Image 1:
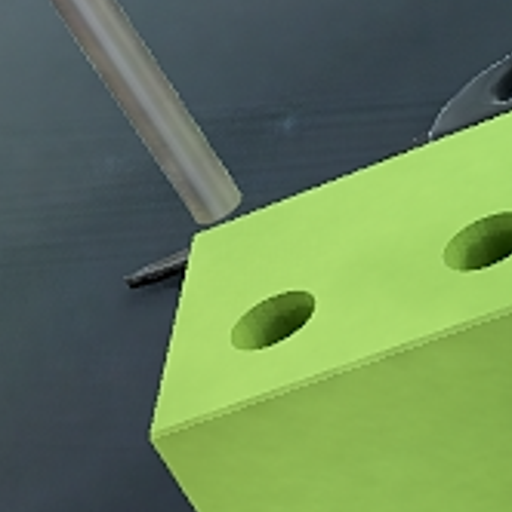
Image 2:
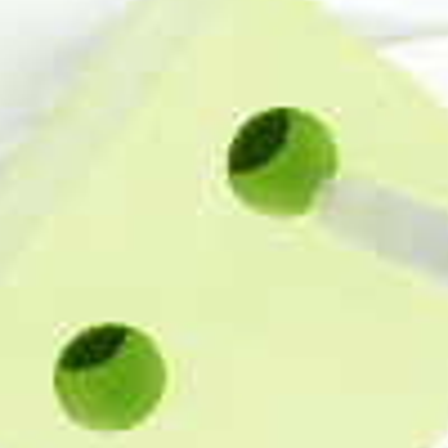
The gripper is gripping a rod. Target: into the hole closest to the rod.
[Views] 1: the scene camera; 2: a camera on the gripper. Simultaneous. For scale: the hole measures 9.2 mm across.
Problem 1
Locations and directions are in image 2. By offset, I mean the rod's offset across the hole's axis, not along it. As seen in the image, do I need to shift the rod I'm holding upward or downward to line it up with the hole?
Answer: upward
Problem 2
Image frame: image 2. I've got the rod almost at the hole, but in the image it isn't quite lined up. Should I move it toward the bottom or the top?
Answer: top
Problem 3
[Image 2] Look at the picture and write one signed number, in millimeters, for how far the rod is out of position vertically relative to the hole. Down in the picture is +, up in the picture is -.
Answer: +2.2 mm
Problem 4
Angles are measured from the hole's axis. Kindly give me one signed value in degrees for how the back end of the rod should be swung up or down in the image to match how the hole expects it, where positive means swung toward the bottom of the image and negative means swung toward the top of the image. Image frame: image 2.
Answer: +2°
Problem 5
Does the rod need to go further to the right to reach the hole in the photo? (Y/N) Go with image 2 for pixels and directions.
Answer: N
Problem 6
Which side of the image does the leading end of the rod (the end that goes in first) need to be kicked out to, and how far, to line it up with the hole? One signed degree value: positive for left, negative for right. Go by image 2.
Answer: -3°
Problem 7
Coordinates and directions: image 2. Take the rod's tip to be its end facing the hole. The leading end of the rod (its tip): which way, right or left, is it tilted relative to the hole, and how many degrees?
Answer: Left, 3°
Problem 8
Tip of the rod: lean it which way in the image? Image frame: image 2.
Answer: Right
